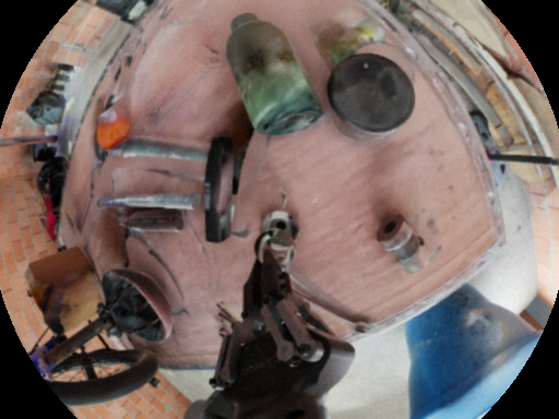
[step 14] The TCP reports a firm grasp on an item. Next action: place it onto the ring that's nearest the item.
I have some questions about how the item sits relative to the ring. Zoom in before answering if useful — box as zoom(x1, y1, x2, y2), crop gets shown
zoom(230, 180, 340, 290)
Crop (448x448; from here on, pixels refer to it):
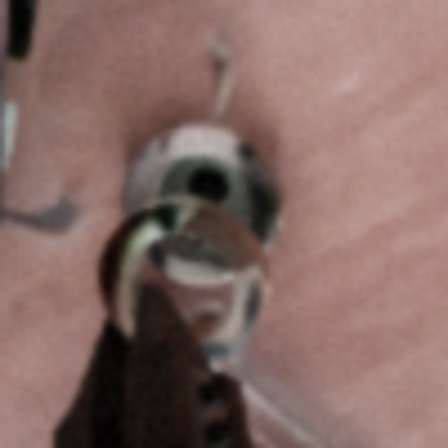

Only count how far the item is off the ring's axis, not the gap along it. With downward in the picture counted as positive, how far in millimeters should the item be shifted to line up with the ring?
-14 mm

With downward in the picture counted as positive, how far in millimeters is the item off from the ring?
+14 mm

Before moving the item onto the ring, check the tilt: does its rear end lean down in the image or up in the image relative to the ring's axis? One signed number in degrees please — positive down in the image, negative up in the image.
-5

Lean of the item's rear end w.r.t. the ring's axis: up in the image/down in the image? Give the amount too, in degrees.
5° up

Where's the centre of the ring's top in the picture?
(197, 210)

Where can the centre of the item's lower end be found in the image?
(191, 274)

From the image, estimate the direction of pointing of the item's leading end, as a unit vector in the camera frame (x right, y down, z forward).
[0.27, -0.10, 0.96]

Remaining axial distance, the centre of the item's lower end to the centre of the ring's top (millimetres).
Hard to tell at this size: roughly 0 to 15 mm. A closer look would settle it.

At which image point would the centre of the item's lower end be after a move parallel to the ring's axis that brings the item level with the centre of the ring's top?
(197, 266)
